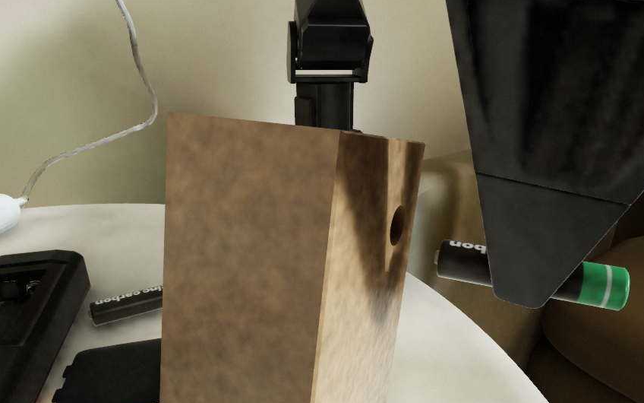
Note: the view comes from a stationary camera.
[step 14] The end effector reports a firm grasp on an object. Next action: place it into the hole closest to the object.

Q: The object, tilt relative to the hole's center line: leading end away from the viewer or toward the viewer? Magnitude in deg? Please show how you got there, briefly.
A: If it were straight, the object would be seen about 78° from end-on
It's seen about 84° from end-on
Its rear end leans 84 - 78 = 6° away from the viewer, so its leading end points toward the viewer
=> 6° toward
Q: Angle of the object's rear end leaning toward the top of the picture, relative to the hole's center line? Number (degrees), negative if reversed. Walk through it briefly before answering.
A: Leading end at [435, 256]
30 mm back along its center line: [557, 277]
If it were straight, that would be at [557, 283]
The difference has a component of 5.5 px toward the top of the picture
At about 4.08 px/mm, that's 5.5 / 4.08 = 1.3 mm
Its rear end leans asin(1.3 / 30) = 2° that way, so its leading end points toward the bottom of the picture
=> +2
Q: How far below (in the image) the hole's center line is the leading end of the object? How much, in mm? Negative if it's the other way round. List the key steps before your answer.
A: Leading end at [435, 256], hole at [397, 225]
Gap along the axis ≈ 10.6 mm
Pushed straight in, it lands at [398, 248]
Its miss has a component of 22.1 px toward the bottom of the picture
Scale that way ≈ 3.63 px/mm
Offset = 22.1 / 3.63 = 6.1 mm
=> +6.1
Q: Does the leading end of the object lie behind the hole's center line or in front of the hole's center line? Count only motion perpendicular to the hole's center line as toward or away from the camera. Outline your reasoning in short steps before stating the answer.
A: Leading end at [435, 256], hole at [397, 225]
Gap along the axis ≈ 10.6 mm
Pushed straight in, it lands at [398, 248]
Its miss has a component of 6.2 px away from the viewer
Scale that way ≈ 1.07 px/mm
Offset = 6.2 / 1.07 = 5.8 mm
=> Behind
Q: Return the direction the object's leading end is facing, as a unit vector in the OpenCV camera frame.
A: [-0.93, -0.15, 0.33]
